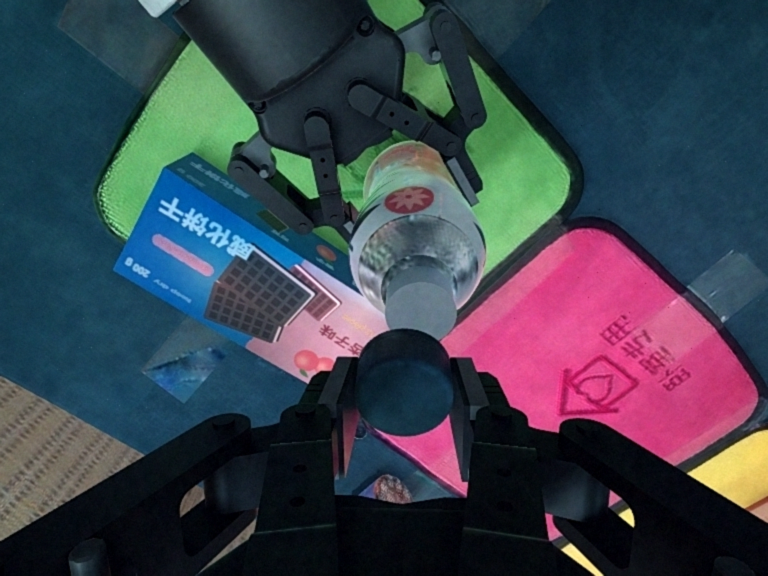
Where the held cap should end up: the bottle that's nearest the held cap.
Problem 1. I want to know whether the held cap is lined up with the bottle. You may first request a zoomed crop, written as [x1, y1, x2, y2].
[320, 250, 530, 460]
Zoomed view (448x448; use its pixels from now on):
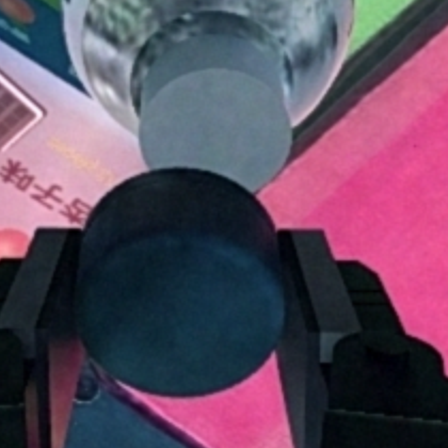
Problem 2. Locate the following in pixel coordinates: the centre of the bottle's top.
(215, 138)
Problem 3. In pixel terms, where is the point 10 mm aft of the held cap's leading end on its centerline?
(179, 290)
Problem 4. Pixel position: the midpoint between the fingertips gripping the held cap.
(179, 303)
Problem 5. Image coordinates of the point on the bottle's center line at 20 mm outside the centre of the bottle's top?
(219, 199)
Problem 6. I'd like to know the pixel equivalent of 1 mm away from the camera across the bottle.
5.0
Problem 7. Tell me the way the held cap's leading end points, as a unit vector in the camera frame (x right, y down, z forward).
[0.05, -0.44, 0.90]
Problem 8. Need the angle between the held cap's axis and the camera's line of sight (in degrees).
36
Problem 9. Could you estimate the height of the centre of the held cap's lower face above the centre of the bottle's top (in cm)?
2.24
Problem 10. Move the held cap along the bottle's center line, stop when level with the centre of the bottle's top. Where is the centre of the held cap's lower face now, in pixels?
(179, 178)
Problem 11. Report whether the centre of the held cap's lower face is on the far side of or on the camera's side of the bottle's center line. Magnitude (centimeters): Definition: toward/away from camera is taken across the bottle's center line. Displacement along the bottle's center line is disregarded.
0.80 cm to the far side
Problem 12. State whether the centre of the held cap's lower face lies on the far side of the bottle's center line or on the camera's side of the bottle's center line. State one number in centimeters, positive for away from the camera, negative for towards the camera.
0.80
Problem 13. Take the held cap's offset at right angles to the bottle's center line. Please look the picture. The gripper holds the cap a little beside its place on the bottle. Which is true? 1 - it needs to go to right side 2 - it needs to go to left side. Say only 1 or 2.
1
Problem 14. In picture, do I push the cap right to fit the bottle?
Yes
